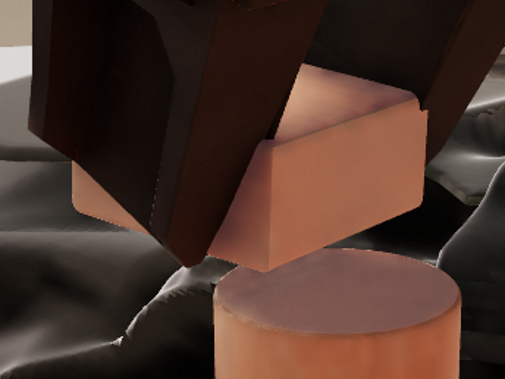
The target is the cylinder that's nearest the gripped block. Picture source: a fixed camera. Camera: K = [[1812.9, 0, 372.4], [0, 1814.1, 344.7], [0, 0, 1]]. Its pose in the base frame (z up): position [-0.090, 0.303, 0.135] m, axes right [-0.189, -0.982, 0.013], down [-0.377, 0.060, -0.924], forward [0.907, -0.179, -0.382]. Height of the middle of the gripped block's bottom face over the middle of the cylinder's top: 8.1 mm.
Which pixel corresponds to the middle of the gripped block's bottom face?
(249, 210)

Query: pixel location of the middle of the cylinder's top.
(337, 287)

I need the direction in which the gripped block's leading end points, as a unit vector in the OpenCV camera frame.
[-0.05, 0.91, 0.40]

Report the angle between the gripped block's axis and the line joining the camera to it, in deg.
70 degrees

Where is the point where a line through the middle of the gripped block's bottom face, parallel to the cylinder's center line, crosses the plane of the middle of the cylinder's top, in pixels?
(250, 274)

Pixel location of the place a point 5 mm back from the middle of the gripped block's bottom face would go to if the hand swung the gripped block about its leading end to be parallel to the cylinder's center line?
(248, 169)

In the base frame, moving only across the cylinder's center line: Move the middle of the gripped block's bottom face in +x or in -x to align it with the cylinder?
-x

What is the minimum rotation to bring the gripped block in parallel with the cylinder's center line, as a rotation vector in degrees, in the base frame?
[-2, 2, 0]

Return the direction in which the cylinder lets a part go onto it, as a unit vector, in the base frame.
[0.00, 0.00, -1.00]

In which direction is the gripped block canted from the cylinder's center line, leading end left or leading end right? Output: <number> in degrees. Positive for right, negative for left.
-2

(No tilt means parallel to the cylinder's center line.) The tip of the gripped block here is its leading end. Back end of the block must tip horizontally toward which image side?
Left

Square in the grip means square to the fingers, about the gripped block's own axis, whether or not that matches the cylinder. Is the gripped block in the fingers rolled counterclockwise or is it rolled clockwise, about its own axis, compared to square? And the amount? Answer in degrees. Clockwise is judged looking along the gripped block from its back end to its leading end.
Counterclockwise, 2 degrees

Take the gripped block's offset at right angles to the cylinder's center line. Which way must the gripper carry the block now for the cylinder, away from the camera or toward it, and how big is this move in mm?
Toward the camera, 4.5 mm.

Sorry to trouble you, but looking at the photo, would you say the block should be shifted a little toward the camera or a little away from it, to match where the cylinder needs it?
toward

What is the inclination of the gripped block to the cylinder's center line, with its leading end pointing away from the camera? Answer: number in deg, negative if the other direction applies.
1

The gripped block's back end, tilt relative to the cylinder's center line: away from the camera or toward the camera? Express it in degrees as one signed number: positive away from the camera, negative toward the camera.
-1
